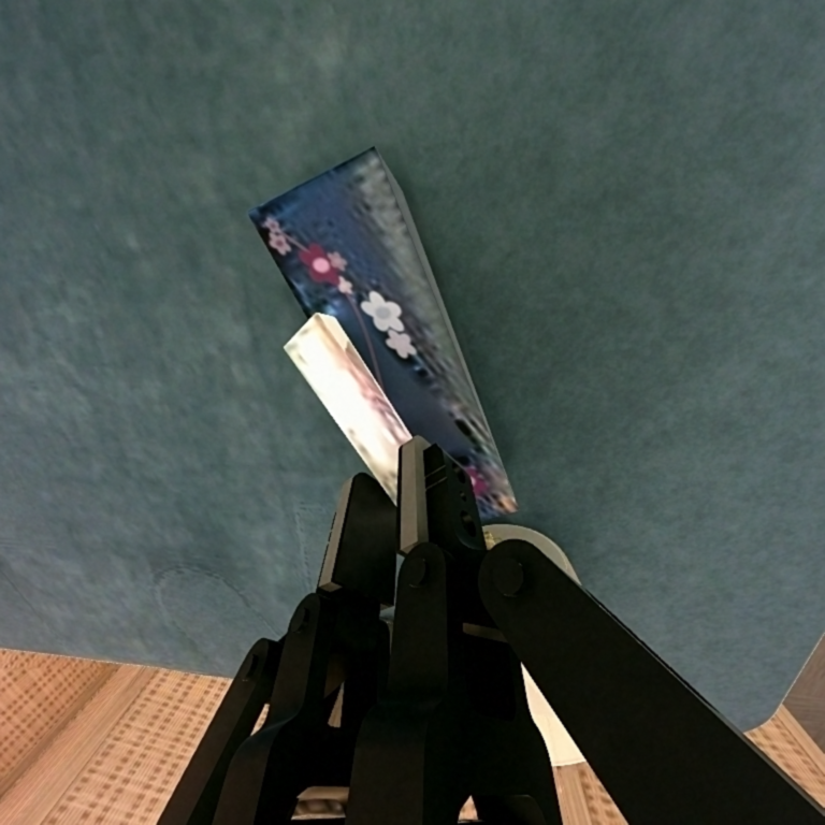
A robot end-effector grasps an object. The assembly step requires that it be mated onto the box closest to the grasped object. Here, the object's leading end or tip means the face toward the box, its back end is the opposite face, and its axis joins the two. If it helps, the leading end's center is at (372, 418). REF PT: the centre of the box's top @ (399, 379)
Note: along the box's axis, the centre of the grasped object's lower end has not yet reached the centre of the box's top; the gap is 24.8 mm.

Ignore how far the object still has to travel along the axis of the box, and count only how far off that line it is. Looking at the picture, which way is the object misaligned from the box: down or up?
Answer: Down
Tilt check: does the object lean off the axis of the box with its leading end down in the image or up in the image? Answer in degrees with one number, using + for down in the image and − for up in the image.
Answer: 5
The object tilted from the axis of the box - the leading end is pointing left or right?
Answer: Right
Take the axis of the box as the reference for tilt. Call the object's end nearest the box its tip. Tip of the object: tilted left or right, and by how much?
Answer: Right by 13°
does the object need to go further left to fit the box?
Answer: no
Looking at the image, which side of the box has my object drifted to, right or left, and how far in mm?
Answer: Left, 6.8 mm
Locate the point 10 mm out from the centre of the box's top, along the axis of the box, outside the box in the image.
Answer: (396, 384)
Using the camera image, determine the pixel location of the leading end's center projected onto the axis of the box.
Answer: (389, 393)
